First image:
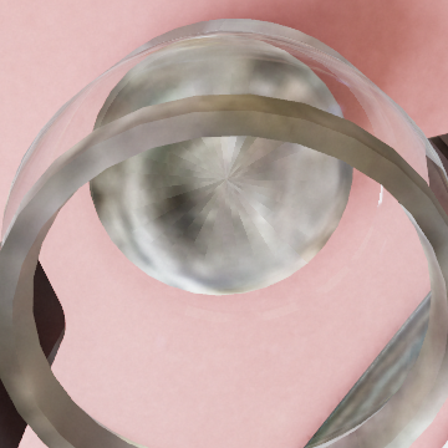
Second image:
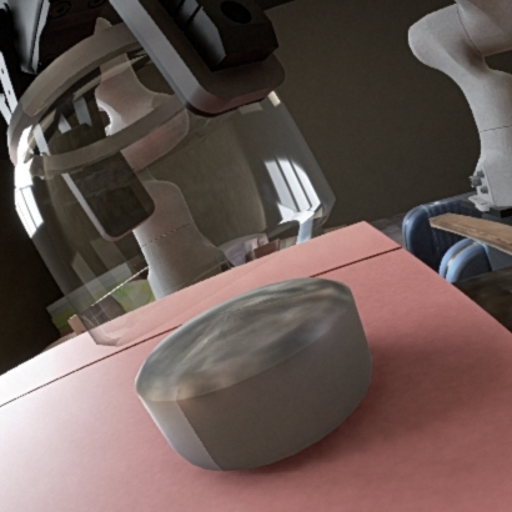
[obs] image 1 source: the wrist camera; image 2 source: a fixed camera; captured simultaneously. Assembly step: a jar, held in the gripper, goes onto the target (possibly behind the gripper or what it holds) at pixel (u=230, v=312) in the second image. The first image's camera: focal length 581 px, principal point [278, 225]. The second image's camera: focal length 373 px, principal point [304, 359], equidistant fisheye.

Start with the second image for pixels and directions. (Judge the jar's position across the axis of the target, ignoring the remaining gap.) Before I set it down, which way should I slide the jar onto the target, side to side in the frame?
Left

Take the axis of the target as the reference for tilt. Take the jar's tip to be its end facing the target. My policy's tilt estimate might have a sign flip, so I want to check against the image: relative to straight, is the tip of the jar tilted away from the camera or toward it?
The tip is tilted toward the camera.

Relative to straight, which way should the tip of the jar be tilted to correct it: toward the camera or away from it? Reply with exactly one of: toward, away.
away

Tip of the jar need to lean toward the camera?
No

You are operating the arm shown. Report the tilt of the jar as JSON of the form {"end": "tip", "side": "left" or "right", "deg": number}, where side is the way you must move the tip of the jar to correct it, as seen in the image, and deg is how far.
{"end": "tip", "side": "left", "deg": 7}

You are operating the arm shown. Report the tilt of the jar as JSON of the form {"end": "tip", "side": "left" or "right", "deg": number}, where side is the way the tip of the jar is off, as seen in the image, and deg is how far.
{"end": "tip", "side": "right", "deg": 7}

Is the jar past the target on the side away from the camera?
No

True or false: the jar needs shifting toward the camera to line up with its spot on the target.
False
